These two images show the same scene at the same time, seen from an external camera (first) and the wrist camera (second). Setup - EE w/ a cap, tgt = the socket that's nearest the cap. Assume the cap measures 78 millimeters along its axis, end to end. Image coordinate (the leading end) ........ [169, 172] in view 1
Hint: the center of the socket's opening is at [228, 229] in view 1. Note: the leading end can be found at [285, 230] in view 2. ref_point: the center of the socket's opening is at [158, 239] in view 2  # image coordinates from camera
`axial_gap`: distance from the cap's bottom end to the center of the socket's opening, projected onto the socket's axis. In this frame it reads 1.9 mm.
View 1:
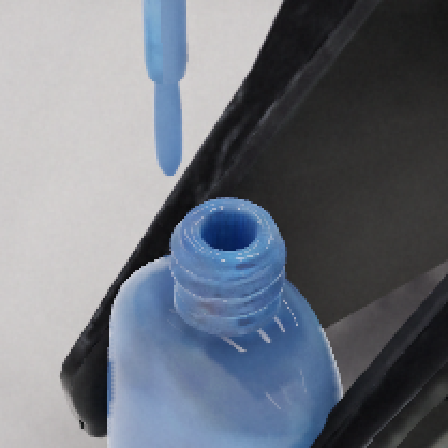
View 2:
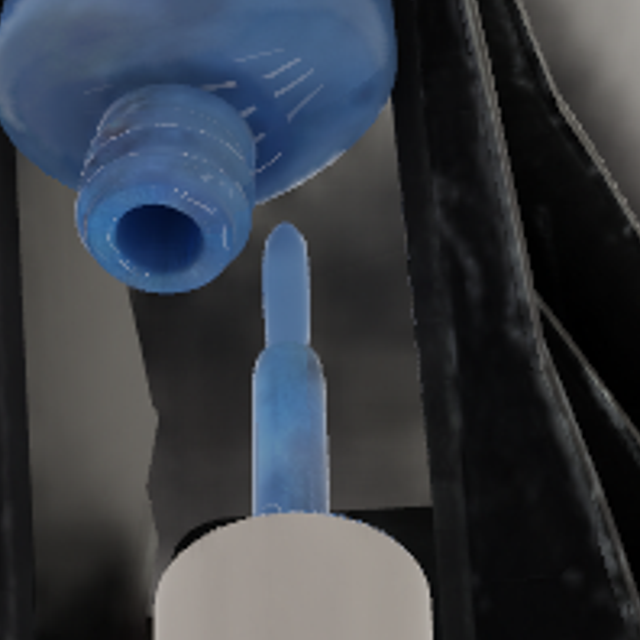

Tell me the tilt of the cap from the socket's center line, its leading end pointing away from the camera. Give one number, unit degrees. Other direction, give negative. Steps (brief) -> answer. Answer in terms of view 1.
Leading end at [169, 172]
20 mm back along its center line: [164, 24]
If it were straight, that would be at [170, 34]
The difference has a component of 10.3 px away from the camera
At about 6.02 px/mm, that's 10.3 / 6.02 = 1.7 mm
Its tail end leans asin(1.7 / 20) = 5° that way, so its leading end points toward the camera
Answer: -5

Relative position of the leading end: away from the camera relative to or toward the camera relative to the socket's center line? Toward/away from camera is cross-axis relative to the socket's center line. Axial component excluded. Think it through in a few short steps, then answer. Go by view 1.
View 1: leading end at [169, 172], socket at [228, 229]
View 2: leading end at [285, 230], socket at [158, 239]
Let g be the gap along the axis, d the offset away from view 1's camera, and s the offset to the right in view 1
s ≈ -6.6 mm
In view 1 it looks 6.2 mm out along the axis: 0.74 g + 0.68 d + 0.01 s = 6.2
In view 2 it looks 8.6 mm across the axis (right is positive): 0.97 d - 0.24 s = 8.6
Solving: g = 1.8 mm, d = 7.2 mm
Answer: Away

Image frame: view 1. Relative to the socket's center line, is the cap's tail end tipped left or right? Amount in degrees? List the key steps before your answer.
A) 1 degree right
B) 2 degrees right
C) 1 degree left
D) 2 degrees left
Leading end at [169, 172]
20 mm back along its center line: [164, 24]
If it were straight, that would be at [170, 34]
The difference has a component of 6.3 px left
At about 9.27 px/mm, that's 6.3 / 9.27 = 0.7 mm
Its tail end leans asin(0.7 / 20) = 2° that way, so its leading end points right
Answer: D

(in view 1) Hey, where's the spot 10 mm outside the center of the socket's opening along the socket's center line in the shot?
[230, 162]

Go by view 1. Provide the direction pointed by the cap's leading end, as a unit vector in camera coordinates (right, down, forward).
[0.00, 0.77, 0.64]

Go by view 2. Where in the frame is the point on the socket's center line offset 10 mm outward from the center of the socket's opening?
[142, 335]

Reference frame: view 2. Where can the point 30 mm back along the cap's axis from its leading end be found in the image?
[291, 551]

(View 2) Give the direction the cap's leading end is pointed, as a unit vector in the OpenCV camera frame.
[-0.06, -0.67, 0.74]

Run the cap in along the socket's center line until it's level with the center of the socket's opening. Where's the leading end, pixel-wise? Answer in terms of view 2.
[287, 212]

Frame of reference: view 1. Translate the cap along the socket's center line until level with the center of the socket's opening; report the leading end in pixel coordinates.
[169, 185]
